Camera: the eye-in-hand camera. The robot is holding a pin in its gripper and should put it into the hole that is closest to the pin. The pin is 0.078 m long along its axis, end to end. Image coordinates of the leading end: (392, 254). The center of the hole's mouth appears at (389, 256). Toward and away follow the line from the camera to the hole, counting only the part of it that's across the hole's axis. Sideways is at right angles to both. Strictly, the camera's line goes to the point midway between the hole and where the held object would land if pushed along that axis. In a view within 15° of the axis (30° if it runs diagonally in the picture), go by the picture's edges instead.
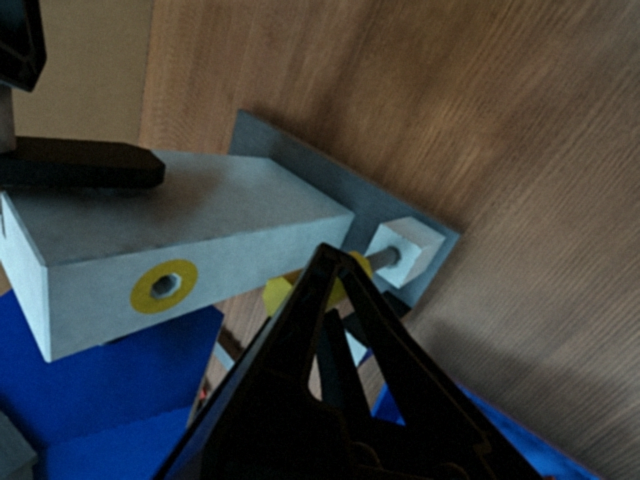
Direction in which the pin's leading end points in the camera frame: [0.61, -0.15, 0.78]
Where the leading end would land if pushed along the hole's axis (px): (392, 254)
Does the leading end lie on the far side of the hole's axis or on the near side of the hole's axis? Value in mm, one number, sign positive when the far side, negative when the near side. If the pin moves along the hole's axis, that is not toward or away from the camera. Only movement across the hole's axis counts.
-1.7
